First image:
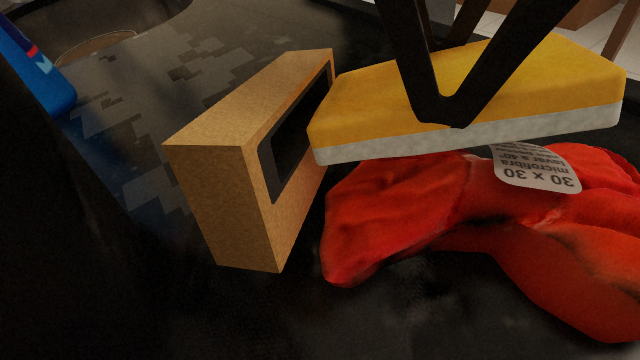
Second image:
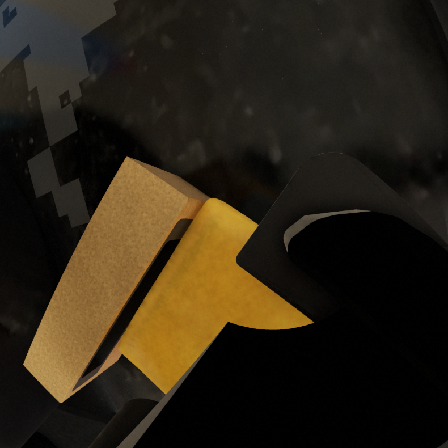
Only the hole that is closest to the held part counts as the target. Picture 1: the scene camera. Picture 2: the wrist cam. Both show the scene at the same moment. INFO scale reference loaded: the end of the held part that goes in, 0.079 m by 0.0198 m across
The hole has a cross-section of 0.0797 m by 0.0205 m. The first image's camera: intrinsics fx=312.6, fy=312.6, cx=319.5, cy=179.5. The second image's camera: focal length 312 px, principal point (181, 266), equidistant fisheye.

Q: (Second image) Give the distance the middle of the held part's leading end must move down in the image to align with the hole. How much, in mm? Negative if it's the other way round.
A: 23.2
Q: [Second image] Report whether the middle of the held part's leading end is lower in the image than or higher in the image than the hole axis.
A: Higher
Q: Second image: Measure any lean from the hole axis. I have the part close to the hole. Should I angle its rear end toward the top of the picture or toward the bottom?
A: Top
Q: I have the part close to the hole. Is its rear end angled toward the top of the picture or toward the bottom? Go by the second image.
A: Bottom
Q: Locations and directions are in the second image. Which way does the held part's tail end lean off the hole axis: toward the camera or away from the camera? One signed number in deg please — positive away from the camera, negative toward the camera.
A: -9.6
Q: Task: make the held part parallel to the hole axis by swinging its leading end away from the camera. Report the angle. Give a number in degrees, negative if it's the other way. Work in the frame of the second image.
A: -9.6
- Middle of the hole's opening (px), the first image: (307, 117)
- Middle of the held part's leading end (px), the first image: (328, 114)
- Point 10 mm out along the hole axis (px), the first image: (329, 116)
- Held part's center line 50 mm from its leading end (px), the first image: (429, 93)
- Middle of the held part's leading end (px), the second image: (166, 276)
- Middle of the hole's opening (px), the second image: (128, 314)
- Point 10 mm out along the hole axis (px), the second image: (145, 329)
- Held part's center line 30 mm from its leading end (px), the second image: (220, 321)
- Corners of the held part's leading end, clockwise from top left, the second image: (206, 195), (223, 203), (137, 337), (113, 346)
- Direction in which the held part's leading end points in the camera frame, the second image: [-0.73, -0.58, 0.35]
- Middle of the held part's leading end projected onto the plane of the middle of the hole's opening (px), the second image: (161, 272)
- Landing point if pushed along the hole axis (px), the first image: (322, 114)
